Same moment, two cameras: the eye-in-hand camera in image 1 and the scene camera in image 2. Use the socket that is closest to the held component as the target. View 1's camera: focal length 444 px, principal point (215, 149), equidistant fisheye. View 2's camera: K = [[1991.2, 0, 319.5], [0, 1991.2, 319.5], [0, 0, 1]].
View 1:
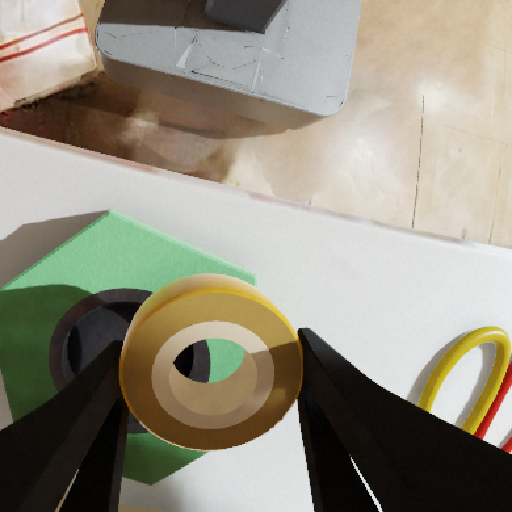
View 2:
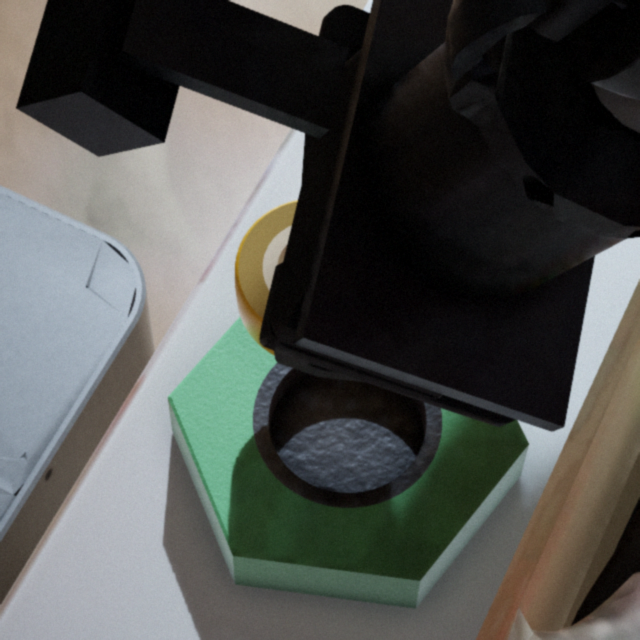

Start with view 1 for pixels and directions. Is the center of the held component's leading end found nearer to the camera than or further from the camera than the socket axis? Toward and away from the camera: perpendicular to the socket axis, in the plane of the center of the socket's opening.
Nearer
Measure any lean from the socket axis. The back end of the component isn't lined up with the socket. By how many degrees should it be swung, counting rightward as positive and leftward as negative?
+3.1°
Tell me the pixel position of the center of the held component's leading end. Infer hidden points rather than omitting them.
(207, 349)
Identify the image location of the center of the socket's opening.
(128, 365)
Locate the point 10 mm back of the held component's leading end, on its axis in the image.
(210, 364)
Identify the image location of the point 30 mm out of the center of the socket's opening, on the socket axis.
(124, 407)
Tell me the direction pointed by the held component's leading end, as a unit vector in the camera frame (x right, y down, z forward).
[-0.09, 0.08, 0.99]
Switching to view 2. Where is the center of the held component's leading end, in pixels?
(314, 296)
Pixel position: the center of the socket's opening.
(347, 419)
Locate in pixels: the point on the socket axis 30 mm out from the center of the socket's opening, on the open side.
(350, 373)
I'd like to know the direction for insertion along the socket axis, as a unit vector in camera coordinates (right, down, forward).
[-0.01, 0.46, 0.89]
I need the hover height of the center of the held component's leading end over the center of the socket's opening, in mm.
26.7
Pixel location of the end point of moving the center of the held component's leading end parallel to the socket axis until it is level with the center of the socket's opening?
(313, 339)
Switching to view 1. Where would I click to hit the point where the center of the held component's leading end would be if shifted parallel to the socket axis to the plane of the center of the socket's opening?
(197, 321)
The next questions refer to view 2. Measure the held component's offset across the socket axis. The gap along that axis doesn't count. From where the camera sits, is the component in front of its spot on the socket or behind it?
behind
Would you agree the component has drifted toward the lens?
No
